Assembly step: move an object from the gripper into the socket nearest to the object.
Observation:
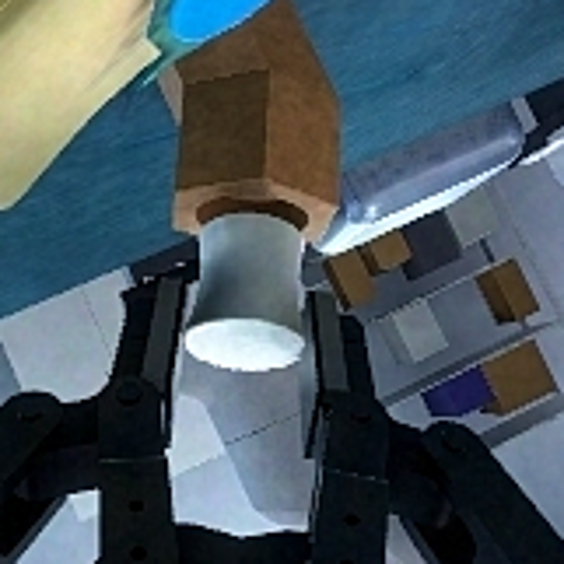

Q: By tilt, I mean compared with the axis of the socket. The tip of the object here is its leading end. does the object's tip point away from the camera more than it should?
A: yes
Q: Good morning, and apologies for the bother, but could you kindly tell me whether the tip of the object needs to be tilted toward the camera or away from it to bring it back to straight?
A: Toward
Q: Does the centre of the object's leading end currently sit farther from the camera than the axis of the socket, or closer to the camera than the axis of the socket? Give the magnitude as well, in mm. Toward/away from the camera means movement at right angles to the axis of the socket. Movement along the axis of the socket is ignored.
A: Hard to tell from this view: somewhere between 12.0 mm closer and 1.0 mm closer. I'd look again from closer, or from another side.
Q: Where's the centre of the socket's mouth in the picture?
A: (251, 218)
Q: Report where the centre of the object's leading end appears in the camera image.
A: (251, 242)
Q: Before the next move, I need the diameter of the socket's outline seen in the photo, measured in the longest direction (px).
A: 114 px
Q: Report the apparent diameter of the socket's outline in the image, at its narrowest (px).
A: 45 px
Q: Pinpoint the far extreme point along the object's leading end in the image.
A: (250, 268)
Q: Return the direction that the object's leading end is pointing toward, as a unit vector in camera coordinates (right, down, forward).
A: [0.05, -0.88, 0.48]
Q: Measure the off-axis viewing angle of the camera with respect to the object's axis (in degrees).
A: 58°
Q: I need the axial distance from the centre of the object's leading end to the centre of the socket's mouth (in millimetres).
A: 9.1 mm
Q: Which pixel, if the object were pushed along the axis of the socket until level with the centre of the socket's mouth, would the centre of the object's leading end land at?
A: (253, 211)
